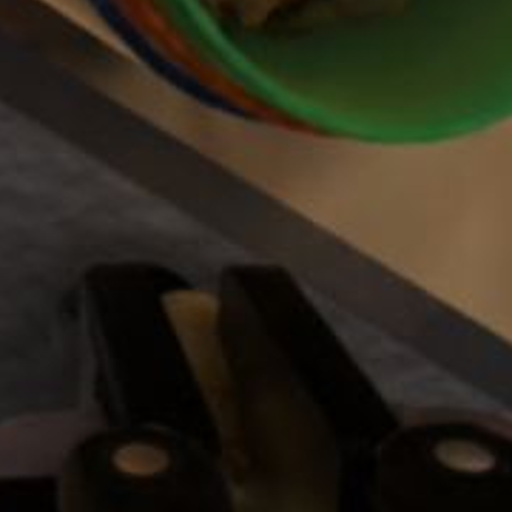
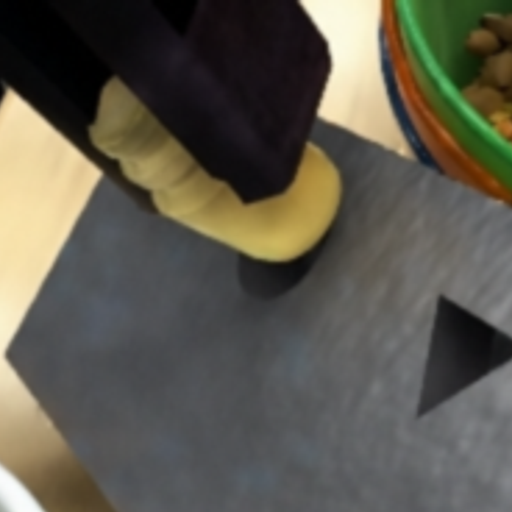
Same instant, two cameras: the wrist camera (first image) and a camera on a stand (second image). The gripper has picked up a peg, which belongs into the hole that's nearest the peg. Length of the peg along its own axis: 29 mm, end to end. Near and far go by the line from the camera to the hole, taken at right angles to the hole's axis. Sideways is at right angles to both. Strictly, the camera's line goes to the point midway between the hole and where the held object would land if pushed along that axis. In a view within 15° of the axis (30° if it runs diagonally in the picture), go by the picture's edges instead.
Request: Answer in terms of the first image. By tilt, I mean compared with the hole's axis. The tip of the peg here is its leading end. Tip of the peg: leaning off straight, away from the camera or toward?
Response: Toward
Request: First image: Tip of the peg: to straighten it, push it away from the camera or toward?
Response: Away
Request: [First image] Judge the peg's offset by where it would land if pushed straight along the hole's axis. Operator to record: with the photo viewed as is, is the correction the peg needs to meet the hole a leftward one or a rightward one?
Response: Leftward
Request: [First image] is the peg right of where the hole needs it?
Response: yes
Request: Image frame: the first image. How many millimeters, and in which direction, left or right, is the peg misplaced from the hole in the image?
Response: 5 mm, right
